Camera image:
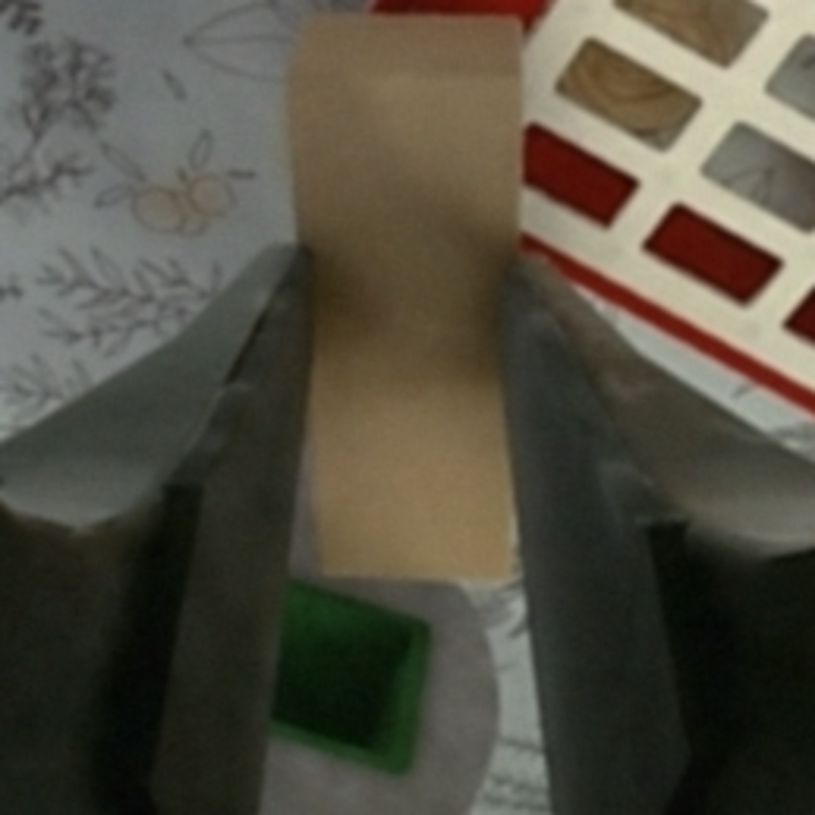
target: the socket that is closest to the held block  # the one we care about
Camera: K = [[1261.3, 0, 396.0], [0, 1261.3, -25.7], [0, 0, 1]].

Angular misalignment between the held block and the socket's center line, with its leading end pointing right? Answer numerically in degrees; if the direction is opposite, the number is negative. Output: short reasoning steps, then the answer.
Leading end at (417, 536)
50 mm back along its center line: (411, 229)
If it were straight, that would be at (521, 239)
The difference has a component of 107.6 px left
At about 8.52 px/mm, that's 107.6 / 8.52 = 12.6 mm
Its back end leans asin(12.6 / 50) = 15° that way, so its leading end points right
So: 15

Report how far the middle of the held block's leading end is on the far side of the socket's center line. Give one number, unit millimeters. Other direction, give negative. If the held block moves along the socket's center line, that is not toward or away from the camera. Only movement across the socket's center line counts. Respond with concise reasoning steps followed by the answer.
Leading end at (417, 536), socket at (293, 654)
Gap along the axis ≈ 15.6 mm
Pushed straight in, it lands at (389, 614)
Its miss has a component of 73.1 px away from the camera
Scale that way ≈ 6.4 px/mm
Offset = 73.1 / 6.4 = 11.4 mm
So: 11.4

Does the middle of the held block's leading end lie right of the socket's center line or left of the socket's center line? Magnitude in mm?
10.6 mm right

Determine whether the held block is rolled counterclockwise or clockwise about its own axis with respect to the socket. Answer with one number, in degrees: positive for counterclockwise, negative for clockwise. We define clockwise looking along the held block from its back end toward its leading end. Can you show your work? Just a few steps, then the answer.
Across its leading end, its midline runs from (323, 532) to (511, 540)
Matched to the socket, that would run from (325, 525) to (511, 547)
So it's rolled about 5° counterclockwise
So: 5

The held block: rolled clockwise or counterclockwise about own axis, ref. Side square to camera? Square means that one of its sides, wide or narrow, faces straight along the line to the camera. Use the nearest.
clockwise

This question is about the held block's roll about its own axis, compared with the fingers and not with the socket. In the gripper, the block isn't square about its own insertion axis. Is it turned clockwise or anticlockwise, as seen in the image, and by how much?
clockwise, 4°

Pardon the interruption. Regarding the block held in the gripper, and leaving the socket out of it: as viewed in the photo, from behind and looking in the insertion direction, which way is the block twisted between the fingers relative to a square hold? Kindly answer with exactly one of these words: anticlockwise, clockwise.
clockwise
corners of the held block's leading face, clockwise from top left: (330, 489), (511, 497), (512, 587), (316, 577)
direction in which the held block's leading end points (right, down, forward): [0.02, 0.91, 0.42]
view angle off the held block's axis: 41°
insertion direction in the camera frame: [-0.24, 0.88, 0.41]
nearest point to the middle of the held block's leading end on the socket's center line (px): (318, 573)
